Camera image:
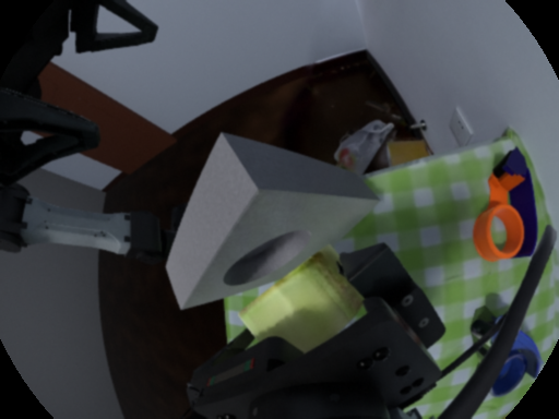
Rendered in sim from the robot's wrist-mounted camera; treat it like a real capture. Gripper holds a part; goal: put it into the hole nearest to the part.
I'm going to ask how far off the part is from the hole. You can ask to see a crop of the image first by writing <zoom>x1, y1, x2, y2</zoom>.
<zoom>130, 140, 380, 390</zoom>
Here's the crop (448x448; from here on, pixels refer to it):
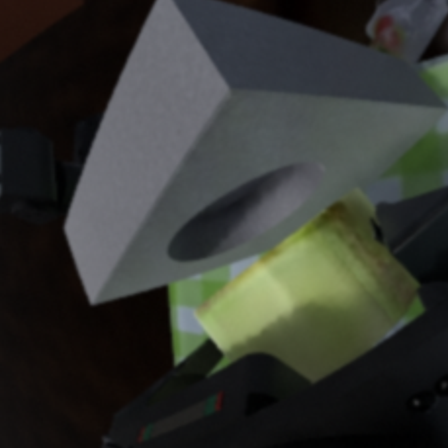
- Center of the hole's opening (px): (249, 217)
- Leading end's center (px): (277, 253)
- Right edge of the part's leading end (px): (355, 190)
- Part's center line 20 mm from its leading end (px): (308, 291)
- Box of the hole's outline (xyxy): [167, 161, 324, 261]
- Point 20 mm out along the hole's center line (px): (270, 252)
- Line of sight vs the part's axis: 87°
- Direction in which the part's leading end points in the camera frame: [-0.61, -0.73, 0.32]
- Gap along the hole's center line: 26 mm
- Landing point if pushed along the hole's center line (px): (246, 201)
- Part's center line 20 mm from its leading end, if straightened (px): (303, 294)
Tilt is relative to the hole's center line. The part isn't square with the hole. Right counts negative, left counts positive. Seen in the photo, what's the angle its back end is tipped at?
-7°
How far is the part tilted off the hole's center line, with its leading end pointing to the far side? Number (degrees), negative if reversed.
-7
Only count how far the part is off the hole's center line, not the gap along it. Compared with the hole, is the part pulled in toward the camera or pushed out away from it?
Pulled in
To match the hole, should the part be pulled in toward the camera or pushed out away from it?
Pushed out
